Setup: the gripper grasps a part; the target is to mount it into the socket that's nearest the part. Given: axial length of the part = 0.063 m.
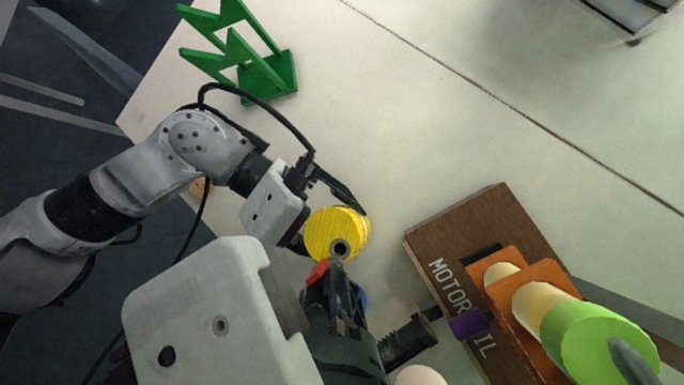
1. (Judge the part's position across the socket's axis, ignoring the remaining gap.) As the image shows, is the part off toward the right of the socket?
No
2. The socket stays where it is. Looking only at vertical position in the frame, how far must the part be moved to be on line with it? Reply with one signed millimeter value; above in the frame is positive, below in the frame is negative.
+7.5 mm
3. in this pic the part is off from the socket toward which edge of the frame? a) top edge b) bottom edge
b
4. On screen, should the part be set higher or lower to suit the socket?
higher
